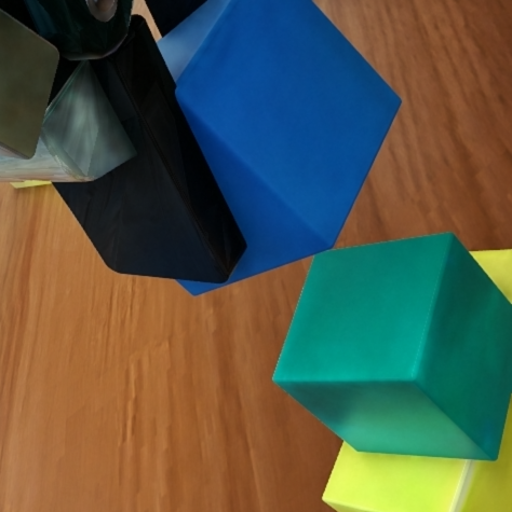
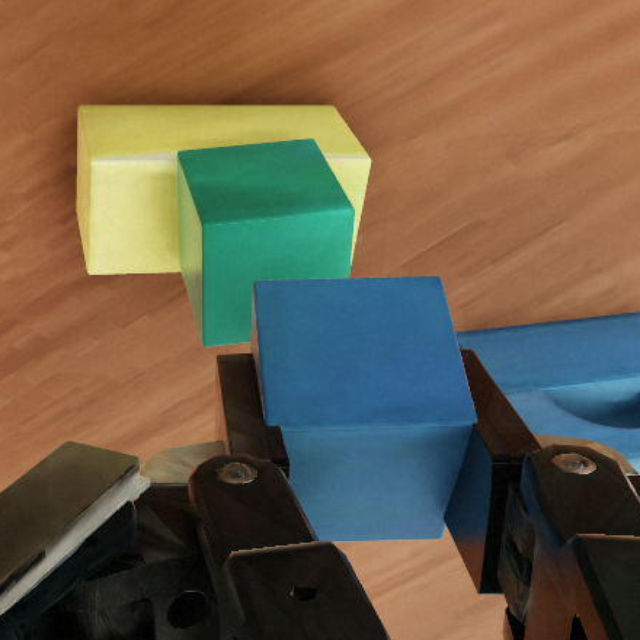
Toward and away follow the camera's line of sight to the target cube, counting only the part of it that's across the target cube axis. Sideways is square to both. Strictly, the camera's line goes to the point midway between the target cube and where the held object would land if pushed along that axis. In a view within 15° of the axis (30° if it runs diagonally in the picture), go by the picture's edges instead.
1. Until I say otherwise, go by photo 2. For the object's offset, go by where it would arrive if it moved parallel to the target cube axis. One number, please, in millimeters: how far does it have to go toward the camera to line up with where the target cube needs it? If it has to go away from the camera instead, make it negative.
-7.4 mm
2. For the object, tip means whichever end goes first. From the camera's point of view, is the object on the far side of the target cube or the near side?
The near side
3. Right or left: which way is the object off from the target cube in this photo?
It's off to the right.
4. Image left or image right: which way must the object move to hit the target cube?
Image left
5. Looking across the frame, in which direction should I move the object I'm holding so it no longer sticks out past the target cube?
To the left.
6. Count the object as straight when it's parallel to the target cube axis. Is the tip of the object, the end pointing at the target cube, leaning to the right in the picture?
Yes
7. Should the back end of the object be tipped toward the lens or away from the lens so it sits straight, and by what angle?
Toward the lens, 7°
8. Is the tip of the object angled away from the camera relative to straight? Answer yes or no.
no
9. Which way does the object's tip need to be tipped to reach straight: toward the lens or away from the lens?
Away from the lens, by 7°.
